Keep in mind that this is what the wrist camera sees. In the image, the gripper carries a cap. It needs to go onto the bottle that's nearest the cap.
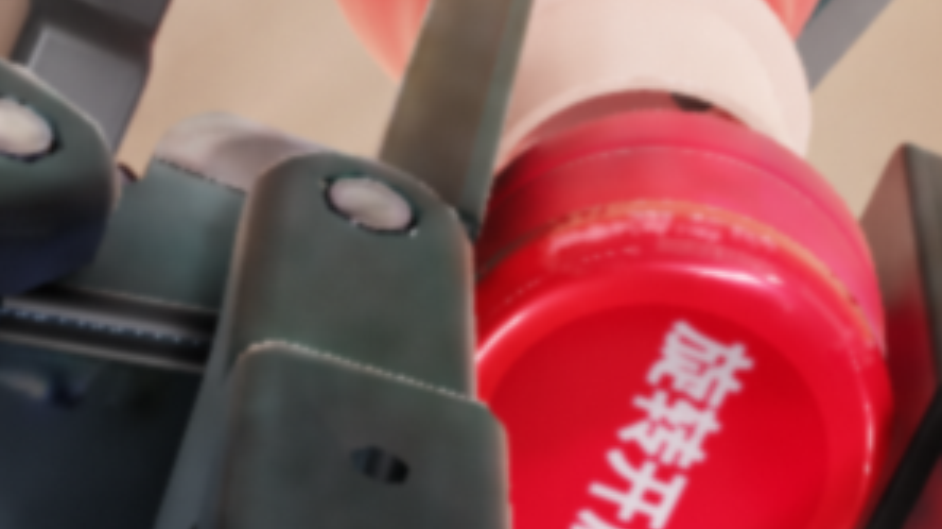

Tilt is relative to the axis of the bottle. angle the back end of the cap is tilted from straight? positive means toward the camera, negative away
+2°

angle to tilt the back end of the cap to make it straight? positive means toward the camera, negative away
-2°

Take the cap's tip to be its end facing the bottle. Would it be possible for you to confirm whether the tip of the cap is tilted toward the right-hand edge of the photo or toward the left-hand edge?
It is tilted toward the right-hand edge.

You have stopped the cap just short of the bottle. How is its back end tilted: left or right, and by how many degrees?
Left, 5°

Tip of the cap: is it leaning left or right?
Right.

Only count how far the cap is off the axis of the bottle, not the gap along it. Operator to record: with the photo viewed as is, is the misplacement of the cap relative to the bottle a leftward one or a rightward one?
Rightward

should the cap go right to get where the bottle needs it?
no
